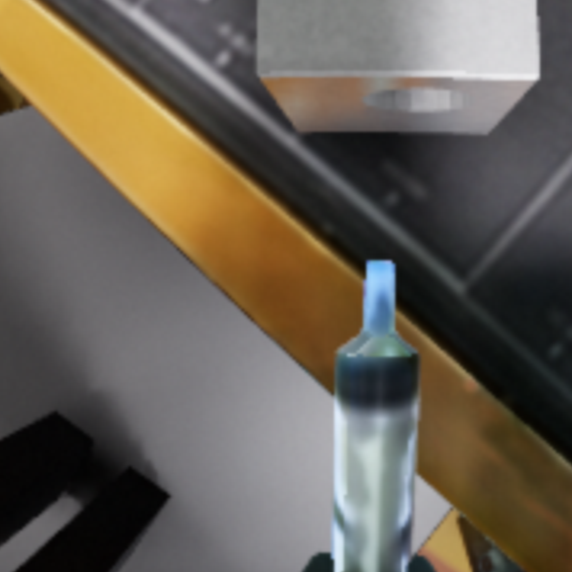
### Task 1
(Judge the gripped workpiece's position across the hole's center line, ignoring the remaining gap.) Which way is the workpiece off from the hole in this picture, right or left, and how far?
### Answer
Left, 5.1 mm
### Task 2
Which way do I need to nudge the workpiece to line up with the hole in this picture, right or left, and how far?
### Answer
Right, 5.1 mm
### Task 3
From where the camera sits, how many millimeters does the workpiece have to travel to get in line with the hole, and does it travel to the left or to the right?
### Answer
5.1 mm, to the right
